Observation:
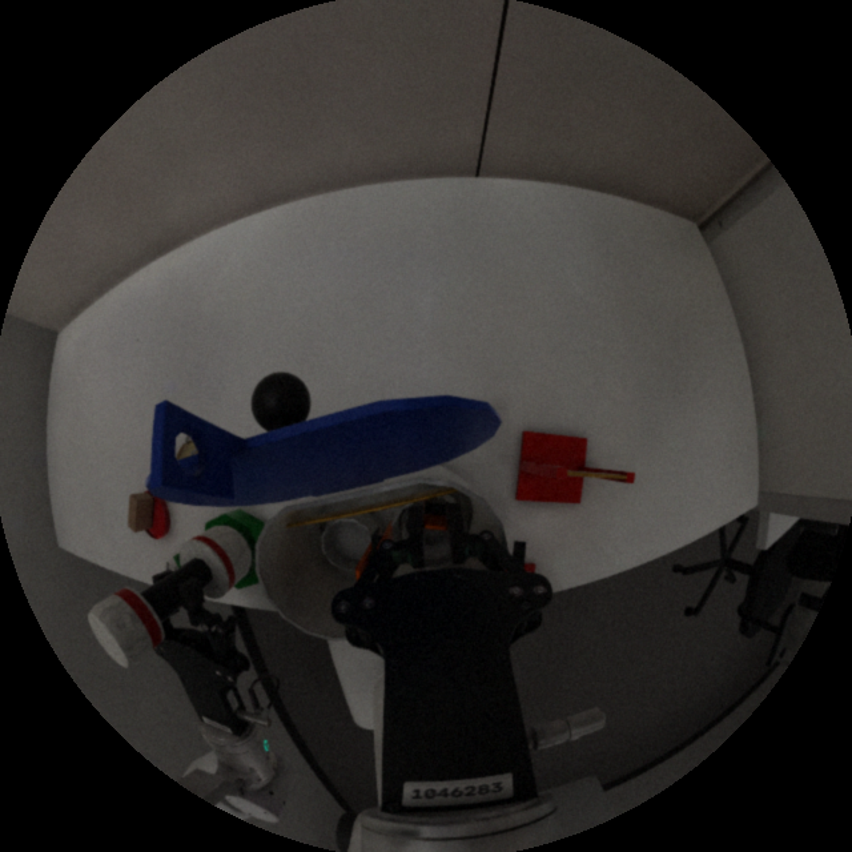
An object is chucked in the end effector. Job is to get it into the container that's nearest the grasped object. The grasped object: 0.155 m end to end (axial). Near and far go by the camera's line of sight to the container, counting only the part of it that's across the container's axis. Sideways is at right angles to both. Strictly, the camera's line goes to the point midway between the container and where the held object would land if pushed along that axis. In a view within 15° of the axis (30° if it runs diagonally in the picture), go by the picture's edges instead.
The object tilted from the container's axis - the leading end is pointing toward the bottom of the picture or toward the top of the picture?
Up
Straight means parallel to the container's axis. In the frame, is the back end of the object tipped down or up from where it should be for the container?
down
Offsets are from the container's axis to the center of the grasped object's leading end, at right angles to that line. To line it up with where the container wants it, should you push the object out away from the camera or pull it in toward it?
Push out
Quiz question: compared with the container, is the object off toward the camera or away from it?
Toward it
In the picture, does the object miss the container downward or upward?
It misses upward in the picture.
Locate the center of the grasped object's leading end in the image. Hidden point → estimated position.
[230, 550]
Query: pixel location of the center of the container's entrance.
[230, 552]
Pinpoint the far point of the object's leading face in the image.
[215, 557]
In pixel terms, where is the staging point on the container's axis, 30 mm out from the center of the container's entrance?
[212, 561]
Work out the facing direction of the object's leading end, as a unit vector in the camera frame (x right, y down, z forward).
[-0.03, -0.03, 1.00]
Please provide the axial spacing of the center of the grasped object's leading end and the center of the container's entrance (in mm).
19.1 mm
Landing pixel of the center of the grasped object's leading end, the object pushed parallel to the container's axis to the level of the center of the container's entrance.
[241, 544]
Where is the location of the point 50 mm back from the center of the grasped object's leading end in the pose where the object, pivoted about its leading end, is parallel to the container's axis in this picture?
[196, 567]
